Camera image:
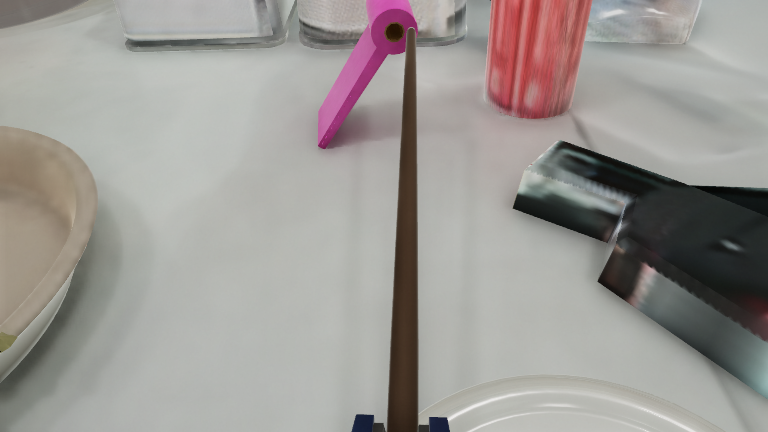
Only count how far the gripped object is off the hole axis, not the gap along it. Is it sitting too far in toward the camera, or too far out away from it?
Too far in toward the camera
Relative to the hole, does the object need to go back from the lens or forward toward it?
Back from the lens, 2 mm.
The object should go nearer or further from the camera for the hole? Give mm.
Further, 2 mm.
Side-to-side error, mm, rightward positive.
7 mm
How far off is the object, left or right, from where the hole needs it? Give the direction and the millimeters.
7 mm right
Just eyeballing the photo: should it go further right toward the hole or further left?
It should go further left.
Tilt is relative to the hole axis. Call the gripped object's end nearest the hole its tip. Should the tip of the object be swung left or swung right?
It should be swung left.
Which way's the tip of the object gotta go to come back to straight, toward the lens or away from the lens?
Away
